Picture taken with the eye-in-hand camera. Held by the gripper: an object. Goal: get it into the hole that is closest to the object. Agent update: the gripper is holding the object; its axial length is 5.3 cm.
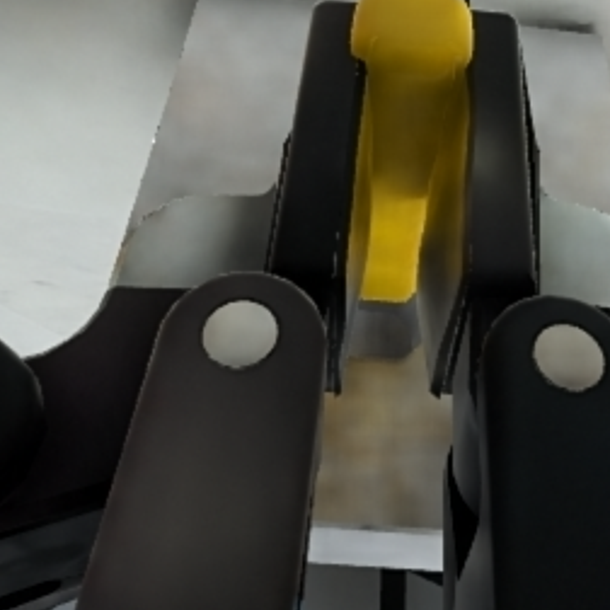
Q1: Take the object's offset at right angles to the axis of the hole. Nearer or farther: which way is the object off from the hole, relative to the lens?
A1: Farther
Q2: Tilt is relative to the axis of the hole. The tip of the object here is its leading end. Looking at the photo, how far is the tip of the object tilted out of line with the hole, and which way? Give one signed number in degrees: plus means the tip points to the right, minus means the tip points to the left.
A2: 2°
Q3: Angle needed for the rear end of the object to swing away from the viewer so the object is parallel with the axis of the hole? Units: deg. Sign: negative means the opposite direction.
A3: 0
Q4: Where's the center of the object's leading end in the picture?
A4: (383, 266)
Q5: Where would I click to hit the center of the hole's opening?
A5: (376, 308)
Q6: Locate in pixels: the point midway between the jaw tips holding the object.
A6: (407, 72)
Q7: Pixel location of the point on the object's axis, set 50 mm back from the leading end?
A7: (415, 31)
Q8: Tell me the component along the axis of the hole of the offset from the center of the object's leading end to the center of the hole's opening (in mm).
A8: 3 mm
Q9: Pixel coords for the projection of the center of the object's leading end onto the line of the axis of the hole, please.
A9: (378, 299)
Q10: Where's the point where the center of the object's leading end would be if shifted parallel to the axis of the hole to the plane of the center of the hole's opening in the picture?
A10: (381, 275)
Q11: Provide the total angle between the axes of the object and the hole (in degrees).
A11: 2°
